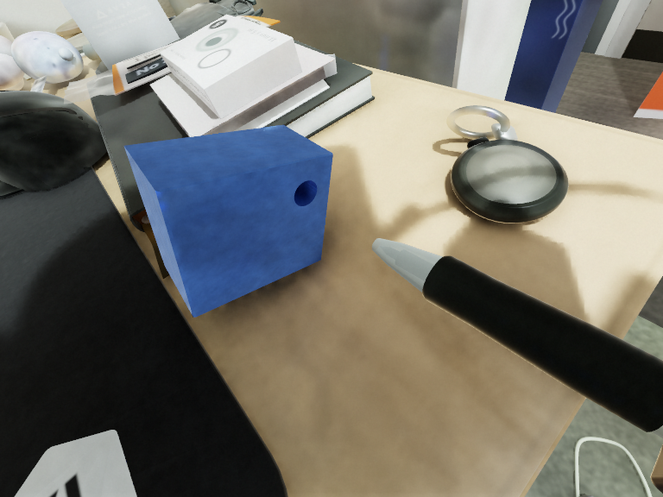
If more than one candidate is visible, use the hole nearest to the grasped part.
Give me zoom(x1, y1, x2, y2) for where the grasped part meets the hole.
zoom(240, 100, 500, 360)
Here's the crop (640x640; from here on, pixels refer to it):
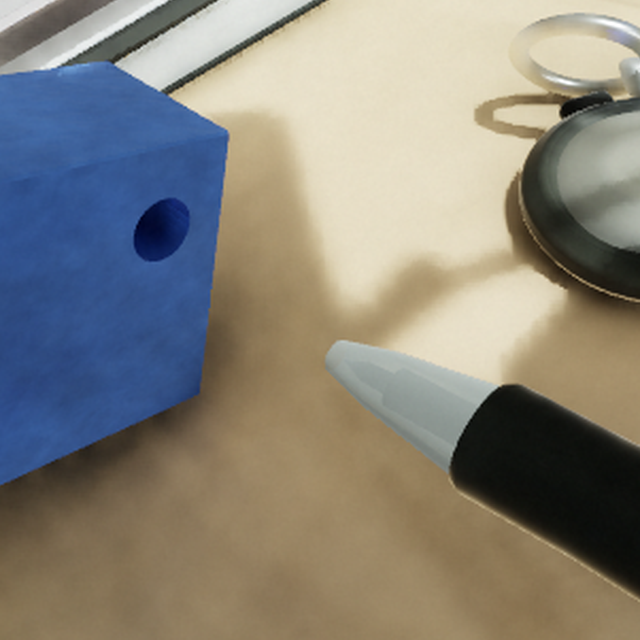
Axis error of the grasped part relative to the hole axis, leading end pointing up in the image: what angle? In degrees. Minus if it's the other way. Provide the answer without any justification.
-7
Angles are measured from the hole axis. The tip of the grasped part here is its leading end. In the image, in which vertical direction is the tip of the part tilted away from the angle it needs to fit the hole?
Down
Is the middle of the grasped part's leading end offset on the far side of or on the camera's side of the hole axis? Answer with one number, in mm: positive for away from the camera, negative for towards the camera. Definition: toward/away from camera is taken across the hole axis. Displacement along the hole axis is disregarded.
1.5
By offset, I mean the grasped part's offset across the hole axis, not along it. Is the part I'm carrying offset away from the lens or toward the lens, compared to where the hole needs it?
It's offset away from the lens.
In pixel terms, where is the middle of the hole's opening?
[162, 230]
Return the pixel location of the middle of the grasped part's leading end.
[335, 355]
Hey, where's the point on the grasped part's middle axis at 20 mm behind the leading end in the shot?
[511, 450]
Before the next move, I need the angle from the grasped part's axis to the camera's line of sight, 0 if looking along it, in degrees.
62
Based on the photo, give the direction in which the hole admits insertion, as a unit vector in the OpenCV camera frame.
[-0.63, -0.54, 0.55]
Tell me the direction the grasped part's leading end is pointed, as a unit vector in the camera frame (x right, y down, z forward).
[-0.69, -0.43, 0.58]
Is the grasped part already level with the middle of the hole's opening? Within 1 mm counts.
no
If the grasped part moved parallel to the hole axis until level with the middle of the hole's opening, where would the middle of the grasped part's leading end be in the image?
[171, 232]
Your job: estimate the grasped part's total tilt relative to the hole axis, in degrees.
7
